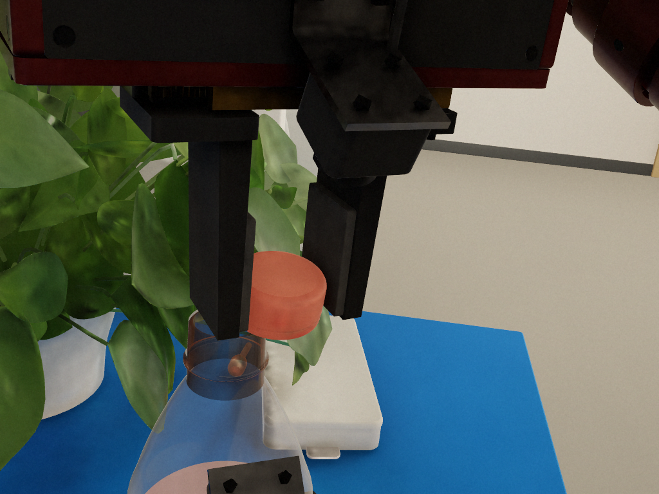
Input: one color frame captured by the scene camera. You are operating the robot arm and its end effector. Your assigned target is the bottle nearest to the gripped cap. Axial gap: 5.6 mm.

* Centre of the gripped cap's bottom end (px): (274, 311)
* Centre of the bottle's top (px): (227, 320)
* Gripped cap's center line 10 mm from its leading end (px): (278, 286)
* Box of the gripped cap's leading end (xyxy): [229, 284, 319, 341]
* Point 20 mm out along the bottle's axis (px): (230, 264)
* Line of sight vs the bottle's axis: 62.1 degrees
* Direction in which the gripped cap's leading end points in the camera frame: [-0.17, 0.84, 0.52]
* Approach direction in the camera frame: [-0.09, 0.93, 0.37]
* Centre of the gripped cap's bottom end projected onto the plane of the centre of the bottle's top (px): (273, 326)
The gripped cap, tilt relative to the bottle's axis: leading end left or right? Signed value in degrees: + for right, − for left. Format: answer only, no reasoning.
-3.9
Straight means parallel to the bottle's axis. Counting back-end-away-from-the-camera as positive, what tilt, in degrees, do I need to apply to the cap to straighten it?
10.3 degrees
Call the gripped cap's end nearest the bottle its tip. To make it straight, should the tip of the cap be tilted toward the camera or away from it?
The tip should be tilted 10.3° toward the camera.
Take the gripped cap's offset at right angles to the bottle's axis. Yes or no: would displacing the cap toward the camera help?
No
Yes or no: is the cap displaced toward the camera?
Yes
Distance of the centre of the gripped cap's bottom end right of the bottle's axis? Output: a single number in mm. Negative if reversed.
15.0
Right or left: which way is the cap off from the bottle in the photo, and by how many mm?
Right, 15.0 mm
